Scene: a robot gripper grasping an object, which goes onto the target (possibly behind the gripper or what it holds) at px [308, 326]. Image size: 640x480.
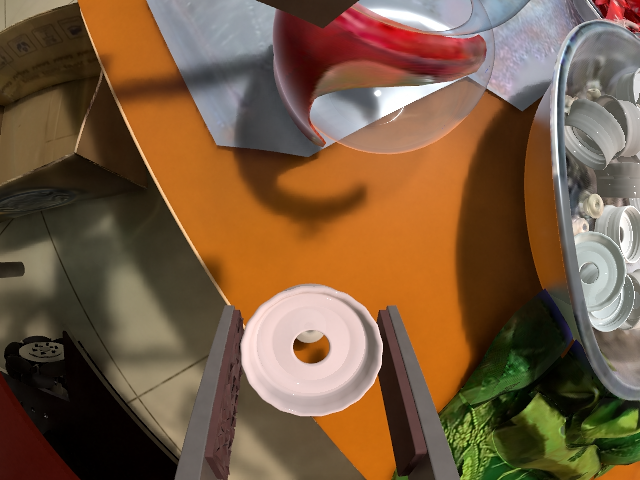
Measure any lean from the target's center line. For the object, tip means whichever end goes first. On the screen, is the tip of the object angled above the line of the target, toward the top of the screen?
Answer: Yes

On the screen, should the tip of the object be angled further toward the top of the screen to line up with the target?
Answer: No

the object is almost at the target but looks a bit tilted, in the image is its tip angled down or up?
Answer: its tip is angled up.

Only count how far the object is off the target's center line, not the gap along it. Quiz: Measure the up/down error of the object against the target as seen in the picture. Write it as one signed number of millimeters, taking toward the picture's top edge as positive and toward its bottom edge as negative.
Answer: +3 mm

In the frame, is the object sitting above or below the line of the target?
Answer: Above
